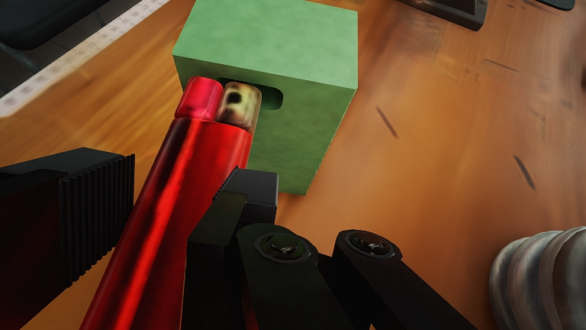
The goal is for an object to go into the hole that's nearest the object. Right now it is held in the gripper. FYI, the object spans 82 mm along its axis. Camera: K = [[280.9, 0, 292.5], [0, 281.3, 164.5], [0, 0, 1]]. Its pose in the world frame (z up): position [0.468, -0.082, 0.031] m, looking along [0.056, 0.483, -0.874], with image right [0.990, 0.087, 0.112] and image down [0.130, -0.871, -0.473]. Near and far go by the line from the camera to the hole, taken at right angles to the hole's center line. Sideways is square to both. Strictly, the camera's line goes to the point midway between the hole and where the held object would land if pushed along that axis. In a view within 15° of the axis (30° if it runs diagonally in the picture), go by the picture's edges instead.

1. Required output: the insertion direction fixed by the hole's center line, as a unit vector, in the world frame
[0.02, 1.00, 0.00]

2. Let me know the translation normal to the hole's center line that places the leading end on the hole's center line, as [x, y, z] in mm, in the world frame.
[5.8, -0.1, -1.7]

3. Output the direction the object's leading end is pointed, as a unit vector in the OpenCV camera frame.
[0.09, -0.82, 0.57]

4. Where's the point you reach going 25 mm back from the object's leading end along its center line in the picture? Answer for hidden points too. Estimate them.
[204, 158]

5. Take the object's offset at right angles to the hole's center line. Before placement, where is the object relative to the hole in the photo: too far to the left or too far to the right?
It's too far to the left.

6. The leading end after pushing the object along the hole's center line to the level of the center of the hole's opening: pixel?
[227, 88]

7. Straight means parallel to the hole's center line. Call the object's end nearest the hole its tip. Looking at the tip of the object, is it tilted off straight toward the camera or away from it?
Away

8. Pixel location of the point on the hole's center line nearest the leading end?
[246, 97]

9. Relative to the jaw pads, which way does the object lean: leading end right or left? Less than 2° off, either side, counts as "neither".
neither

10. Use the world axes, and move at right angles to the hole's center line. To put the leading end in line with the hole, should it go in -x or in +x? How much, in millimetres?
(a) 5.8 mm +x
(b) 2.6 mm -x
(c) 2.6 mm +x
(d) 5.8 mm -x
a

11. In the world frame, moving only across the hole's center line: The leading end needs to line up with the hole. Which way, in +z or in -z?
-z

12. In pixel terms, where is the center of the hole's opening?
[247, 95]

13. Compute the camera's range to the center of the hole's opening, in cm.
8.9 cm

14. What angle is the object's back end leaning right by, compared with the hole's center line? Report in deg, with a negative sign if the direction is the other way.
-1

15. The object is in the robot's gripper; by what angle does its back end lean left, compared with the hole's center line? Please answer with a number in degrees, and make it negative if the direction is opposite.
1

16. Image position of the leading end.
[227, 90]

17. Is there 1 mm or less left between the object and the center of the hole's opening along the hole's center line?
Yes

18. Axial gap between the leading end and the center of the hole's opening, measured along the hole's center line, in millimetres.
1.0 mm

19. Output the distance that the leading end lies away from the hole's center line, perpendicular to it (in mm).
6.0 mm
